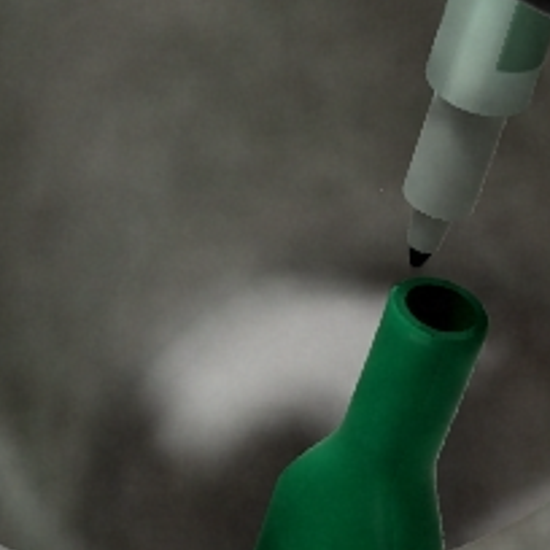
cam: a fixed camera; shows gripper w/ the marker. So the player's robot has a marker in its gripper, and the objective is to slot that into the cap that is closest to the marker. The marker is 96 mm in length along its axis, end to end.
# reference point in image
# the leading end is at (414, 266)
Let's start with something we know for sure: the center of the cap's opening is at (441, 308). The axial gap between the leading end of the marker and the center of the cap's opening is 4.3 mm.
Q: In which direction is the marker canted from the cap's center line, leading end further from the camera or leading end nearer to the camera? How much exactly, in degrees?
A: further, 1°
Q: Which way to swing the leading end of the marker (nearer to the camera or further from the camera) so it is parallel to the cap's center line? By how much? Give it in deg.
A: nearer, 1°
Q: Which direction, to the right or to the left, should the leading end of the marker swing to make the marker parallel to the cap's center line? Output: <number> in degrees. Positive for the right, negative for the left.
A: -1
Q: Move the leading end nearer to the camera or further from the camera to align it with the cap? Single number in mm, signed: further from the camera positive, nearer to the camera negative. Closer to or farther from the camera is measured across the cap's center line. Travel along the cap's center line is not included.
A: 1.3
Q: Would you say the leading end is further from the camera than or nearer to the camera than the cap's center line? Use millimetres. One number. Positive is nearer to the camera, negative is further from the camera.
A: 1.3
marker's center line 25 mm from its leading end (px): (489, 52)
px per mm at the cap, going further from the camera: 6.0
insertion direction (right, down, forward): [-0.28, 0.78, 0.56]
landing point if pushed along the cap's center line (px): (401, 301)
